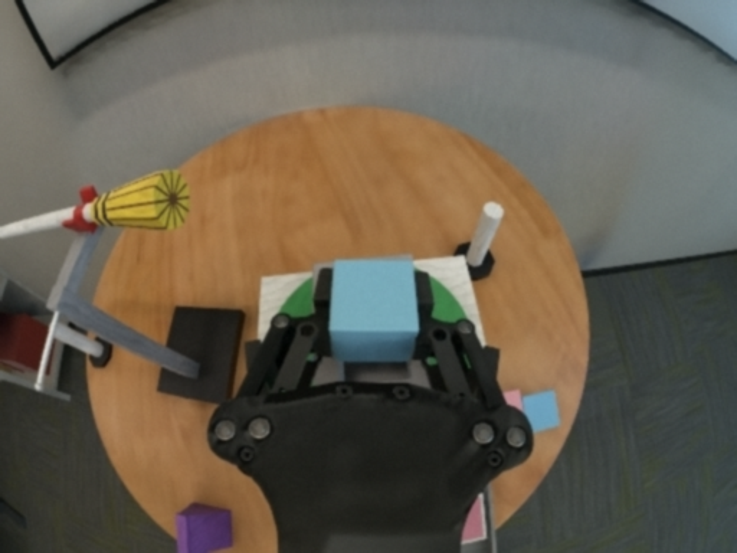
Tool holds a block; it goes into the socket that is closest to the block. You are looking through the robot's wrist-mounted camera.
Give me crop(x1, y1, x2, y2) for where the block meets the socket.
crop(300, 260, 470, 430)
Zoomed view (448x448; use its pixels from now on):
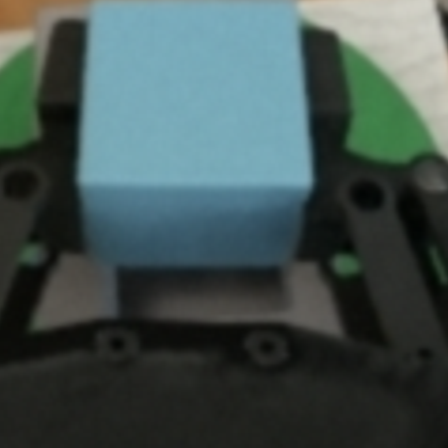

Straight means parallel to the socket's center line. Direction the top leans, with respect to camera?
Away from the camera.

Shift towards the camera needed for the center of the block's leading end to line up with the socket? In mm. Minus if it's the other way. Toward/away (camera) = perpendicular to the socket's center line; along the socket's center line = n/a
+6.3

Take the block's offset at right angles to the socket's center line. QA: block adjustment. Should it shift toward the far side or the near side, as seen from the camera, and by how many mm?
Near side, 6.3 mm

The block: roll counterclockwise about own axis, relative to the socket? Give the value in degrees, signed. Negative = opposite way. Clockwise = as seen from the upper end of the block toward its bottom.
-4

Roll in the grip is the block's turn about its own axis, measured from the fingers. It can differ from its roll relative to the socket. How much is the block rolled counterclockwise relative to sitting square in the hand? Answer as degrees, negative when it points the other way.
+2
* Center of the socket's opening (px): [191, 229]
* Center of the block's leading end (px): [189, 182]
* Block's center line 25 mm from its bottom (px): [193, 102]
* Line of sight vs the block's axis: 26°
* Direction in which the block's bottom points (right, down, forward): [-0.01, 0.58, 0.81]
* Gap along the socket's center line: 5.7 mm
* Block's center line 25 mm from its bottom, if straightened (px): [179, 124]
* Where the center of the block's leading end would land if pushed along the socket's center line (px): [191, 193]
